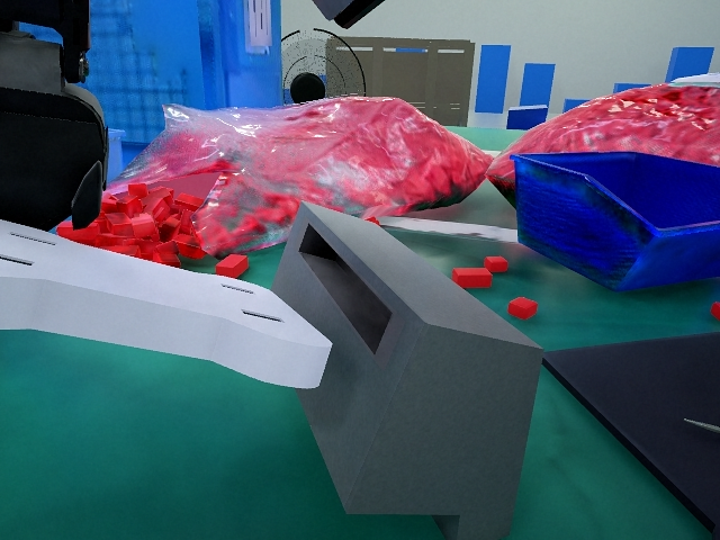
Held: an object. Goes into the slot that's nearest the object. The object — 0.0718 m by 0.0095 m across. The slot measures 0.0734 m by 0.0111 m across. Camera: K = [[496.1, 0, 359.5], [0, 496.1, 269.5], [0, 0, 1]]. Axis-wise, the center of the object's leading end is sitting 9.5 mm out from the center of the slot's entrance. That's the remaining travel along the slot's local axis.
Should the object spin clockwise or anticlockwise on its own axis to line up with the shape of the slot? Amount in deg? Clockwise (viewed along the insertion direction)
clockwise, 12°

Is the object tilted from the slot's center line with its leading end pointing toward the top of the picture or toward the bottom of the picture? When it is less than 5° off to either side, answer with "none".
none

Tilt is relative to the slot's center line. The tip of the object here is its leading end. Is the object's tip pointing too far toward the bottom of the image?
Yes

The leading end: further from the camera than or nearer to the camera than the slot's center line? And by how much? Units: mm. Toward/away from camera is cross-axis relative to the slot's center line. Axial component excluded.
further, 0.5 mm
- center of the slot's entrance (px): (334, 275)
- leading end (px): (291, 328)
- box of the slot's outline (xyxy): [298, 222, 392, 355]
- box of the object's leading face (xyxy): [260, 289, 337, 386]
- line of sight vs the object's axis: 70°
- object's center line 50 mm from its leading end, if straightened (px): (96, 291)
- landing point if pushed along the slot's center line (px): (321, 333)
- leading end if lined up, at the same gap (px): (305, 267)
